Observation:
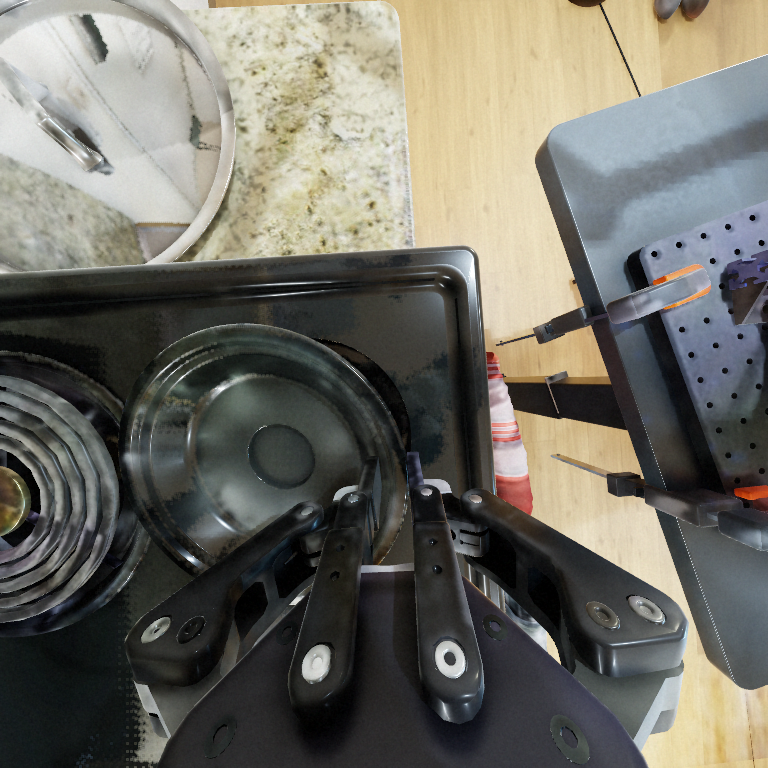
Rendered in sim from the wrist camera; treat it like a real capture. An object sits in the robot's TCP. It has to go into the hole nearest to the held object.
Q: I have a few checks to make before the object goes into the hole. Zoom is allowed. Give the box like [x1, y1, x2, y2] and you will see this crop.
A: [120, 210, 560, 650]
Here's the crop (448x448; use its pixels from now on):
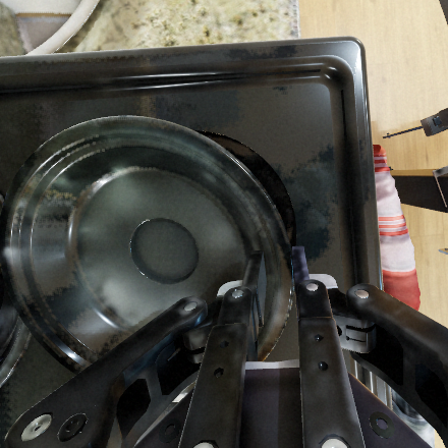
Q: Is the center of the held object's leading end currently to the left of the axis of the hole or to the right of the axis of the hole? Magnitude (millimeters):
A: left, 13.9 mm
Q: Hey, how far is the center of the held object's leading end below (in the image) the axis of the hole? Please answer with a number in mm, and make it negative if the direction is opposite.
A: 5.9
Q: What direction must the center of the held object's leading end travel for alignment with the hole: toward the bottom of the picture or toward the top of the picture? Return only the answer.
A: up
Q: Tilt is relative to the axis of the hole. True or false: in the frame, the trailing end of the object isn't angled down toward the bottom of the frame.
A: False
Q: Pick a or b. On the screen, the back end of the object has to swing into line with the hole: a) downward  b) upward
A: b
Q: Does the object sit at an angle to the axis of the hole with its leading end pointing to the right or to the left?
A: right
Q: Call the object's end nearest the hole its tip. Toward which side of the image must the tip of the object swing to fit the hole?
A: Left
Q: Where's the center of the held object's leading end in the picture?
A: x=167, y=248
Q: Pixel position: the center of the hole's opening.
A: x=192, y=235
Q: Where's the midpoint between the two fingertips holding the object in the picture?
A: x=278, y=264
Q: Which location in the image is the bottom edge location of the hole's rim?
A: x=192, y=339
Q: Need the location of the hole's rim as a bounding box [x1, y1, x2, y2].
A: [86, 130, 296, 338]
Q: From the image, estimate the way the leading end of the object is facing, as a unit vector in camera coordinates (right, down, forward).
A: [0.05, -0.17, 0.98]
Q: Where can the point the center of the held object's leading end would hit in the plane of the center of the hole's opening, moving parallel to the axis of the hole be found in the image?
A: x=175, y=242
